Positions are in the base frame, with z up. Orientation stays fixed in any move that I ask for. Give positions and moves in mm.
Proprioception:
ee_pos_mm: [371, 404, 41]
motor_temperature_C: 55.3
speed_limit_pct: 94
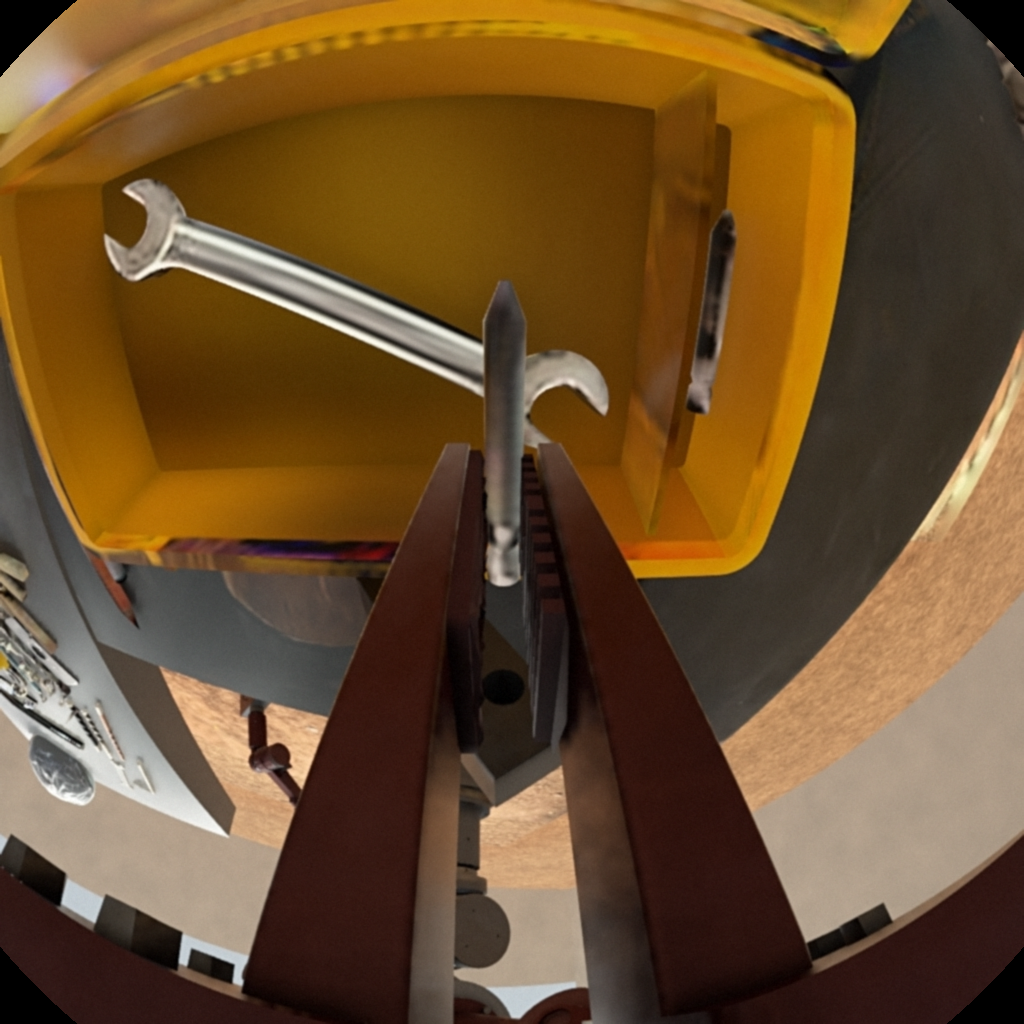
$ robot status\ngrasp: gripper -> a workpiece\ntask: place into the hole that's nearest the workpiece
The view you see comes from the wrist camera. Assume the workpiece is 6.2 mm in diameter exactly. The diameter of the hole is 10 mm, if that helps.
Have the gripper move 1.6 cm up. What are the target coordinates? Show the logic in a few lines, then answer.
Now at [371, 404, 41]
Move by [0, 0, 16]
x: 371 + 0 = 371
y: 404 + 0 = 404
z: 41 + 16 = 57
Final answer: [371, 404, 57]
